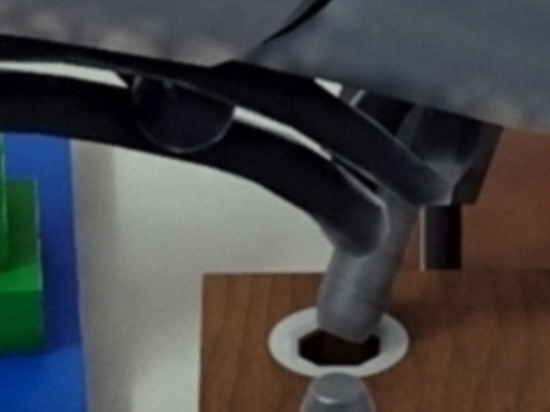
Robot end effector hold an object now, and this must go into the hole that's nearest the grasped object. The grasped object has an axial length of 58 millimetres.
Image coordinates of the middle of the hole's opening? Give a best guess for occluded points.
[338, 341]

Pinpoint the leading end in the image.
[339, 334]

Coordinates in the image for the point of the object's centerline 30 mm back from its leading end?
[410, 138]

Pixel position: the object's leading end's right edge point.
[366, 343]

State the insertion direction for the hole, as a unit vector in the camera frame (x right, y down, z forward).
[0.03, 0.85, 0.53]

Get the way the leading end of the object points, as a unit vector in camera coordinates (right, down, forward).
[-0.33, 0.93, 0.15]

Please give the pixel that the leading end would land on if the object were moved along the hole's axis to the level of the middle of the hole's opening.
[340, 348]

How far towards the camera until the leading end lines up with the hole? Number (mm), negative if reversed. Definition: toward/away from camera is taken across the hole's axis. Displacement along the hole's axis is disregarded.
-1.9

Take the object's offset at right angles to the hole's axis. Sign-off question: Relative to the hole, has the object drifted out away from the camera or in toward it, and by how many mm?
In toward the camera, 1.9 mm

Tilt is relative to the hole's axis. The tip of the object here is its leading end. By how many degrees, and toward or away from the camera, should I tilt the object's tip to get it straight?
23 degrees, away from the camera.

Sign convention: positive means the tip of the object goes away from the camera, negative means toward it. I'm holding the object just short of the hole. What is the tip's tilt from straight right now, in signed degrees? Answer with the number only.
-23
